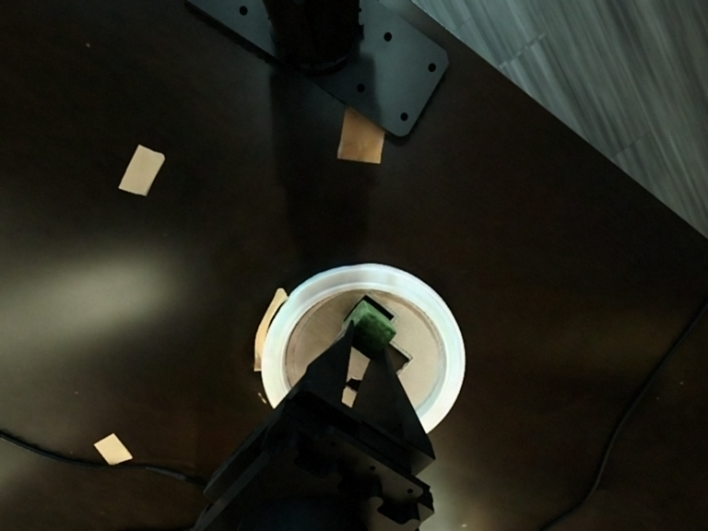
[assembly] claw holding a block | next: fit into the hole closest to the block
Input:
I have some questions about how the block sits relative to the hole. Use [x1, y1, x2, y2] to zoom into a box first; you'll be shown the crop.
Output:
[290, 260, 410, 380]
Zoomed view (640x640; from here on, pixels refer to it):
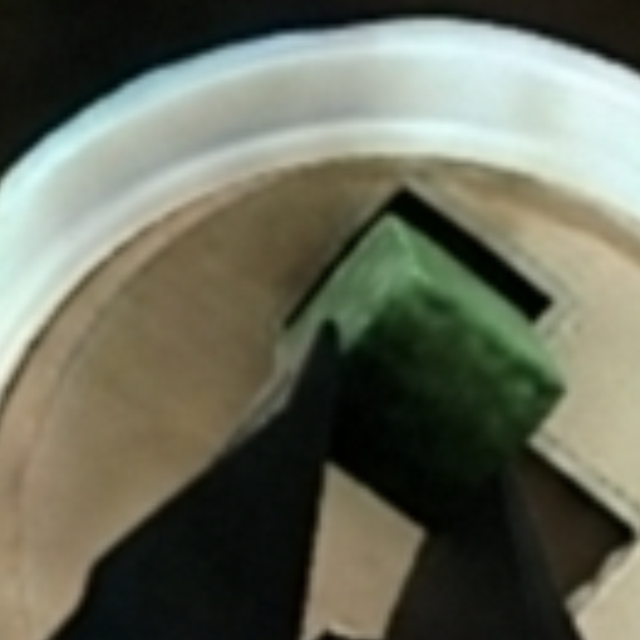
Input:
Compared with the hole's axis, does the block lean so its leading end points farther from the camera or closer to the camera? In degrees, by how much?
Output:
Farther, 1.4 degrees
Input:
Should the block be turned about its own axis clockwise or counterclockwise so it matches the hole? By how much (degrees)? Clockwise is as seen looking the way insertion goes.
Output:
Counterclockwise, 2.1 degrees
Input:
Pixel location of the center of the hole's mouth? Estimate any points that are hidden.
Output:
(428, 313)
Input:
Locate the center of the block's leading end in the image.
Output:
(400, 331)
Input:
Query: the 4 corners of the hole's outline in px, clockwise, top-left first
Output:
(405, 168), (581, 298), (451, 453), (276, 329)
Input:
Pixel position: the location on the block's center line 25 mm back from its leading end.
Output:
(423, 396)
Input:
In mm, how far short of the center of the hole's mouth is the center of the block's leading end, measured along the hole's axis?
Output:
4.1 mm
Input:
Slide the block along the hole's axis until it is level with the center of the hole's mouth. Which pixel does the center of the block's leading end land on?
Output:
(398, 320)
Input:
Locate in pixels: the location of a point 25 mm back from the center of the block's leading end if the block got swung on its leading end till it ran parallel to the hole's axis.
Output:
(411, 403)
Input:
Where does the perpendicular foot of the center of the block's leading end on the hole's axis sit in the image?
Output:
(431, 324)
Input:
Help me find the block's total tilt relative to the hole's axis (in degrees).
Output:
4.6 degrees
